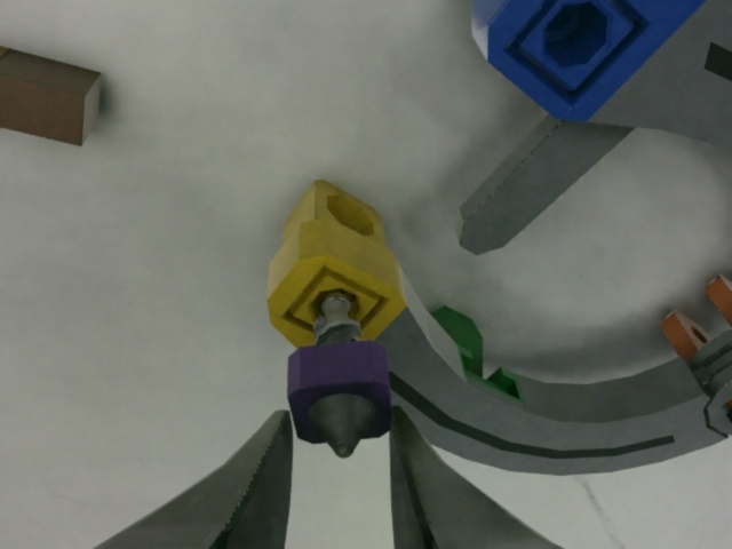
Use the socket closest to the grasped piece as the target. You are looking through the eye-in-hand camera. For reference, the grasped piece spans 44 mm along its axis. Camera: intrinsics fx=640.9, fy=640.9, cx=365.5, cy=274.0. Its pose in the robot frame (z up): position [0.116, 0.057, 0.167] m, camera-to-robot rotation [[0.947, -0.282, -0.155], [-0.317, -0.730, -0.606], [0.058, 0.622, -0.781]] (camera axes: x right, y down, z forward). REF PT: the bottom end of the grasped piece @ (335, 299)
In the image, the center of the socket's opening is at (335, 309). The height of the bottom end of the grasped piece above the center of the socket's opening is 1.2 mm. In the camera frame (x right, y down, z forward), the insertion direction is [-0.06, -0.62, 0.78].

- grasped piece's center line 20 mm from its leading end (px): (339, 361)
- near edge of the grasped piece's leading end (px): (335, 290)
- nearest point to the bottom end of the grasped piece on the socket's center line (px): (335, 312)
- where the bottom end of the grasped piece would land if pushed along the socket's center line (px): (335, 295)

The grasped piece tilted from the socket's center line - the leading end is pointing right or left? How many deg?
1 degree left

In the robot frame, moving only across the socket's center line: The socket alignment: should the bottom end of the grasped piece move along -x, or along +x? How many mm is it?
1.5 mm -x

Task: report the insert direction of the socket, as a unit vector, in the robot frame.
[0.00, 0.00, -1.00]

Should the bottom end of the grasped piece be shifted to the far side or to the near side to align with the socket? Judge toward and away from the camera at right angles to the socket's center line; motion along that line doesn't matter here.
far side

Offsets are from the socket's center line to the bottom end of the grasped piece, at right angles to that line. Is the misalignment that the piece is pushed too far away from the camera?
No

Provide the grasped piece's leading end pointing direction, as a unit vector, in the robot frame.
[0.01, 0.08, -1.00]

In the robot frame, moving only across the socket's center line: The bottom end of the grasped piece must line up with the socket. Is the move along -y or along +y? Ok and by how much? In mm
4.1 mm -y

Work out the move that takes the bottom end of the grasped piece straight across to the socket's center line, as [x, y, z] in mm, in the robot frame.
[-1.5, -4.1, 0.0]

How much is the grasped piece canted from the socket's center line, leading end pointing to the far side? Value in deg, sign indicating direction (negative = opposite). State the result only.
-4

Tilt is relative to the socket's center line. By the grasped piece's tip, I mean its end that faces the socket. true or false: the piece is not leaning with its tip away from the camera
true
